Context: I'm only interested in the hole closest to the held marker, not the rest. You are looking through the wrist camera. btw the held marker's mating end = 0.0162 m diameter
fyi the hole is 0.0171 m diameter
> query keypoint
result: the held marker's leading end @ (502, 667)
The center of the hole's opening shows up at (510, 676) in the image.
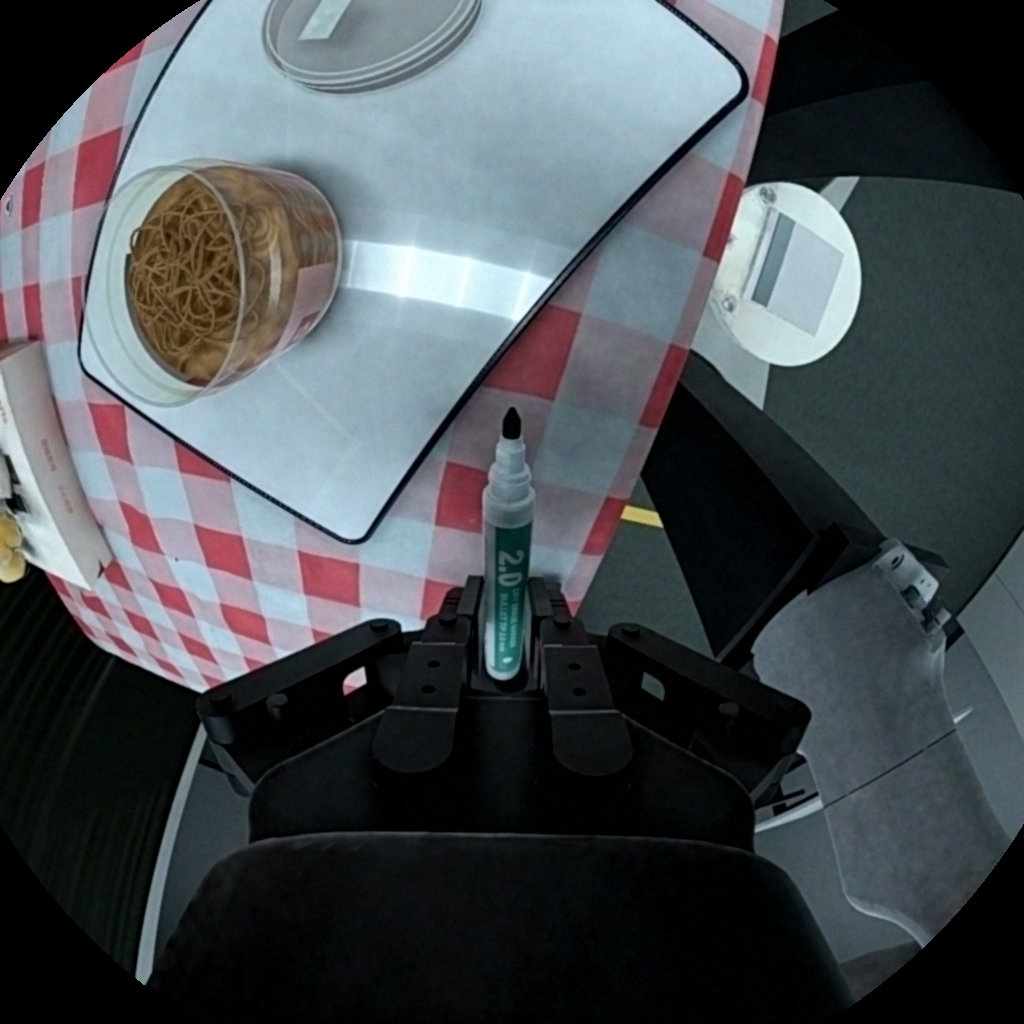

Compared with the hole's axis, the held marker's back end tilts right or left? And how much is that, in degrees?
0°
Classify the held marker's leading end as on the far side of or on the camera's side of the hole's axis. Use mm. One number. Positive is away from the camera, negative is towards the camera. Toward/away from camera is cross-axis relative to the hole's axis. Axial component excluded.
4
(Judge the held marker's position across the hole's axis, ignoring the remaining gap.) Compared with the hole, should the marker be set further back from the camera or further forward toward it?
Further forward
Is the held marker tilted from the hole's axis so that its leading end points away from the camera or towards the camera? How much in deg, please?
0°
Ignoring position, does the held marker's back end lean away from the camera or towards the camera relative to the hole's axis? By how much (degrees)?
0°
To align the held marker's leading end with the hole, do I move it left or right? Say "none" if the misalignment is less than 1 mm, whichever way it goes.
Right
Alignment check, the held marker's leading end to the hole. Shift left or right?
Right
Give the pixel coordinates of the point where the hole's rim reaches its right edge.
(528, 677)
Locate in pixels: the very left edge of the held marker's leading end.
(486, 666)
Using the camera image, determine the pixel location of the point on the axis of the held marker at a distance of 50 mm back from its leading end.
(505, 598)
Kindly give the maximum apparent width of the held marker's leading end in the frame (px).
32 px
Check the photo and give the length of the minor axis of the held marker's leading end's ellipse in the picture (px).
27 px
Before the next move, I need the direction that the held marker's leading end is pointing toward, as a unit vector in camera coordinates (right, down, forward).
[-0.03, 0.80, 0.60]
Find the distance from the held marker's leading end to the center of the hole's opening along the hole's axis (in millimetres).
2 mm
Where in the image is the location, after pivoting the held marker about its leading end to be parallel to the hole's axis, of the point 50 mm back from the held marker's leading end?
(505, 599)
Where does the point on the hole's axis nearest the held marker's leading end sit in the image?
(510, 674)
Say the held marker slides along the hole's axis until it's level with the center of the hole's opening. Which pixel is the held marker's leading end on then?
(502, 669)
